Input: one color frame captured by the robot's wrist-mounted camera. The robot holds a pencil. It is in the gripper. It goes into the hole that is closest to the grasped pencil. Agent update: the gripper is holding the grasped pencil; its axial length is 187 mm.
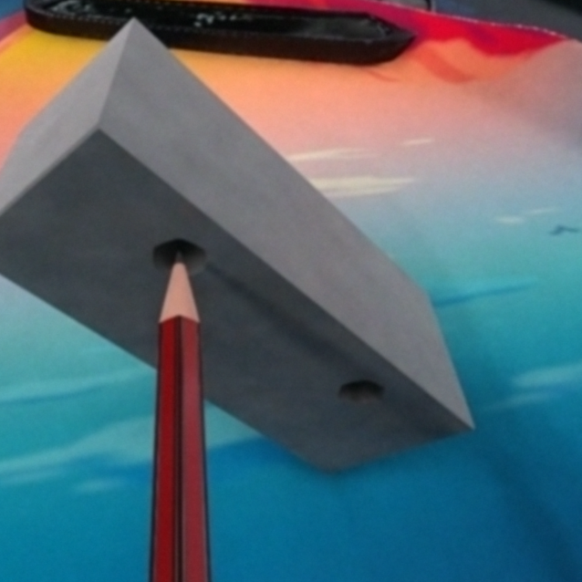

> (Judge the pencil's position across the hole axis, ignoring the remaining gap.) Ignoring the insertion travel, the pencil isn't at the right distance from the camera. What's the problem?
It's too close to the camera.

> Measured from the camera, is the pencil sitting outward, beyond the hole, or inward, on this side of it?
Inward

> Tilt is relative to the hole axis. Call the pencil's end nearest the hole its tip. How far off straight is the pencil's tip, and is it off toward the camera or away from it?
7°, away from the camera

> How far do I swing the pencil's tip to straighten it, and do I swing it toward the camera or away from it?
7°, toward the camera

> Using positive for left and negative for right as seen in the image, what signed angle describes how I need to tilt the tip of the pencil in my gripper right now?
-4°

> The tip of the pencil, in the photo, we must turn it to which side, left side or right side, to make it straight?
right

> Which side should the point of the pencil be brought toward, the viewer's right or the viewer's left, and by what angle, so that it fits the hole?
The viewer's right, 4°
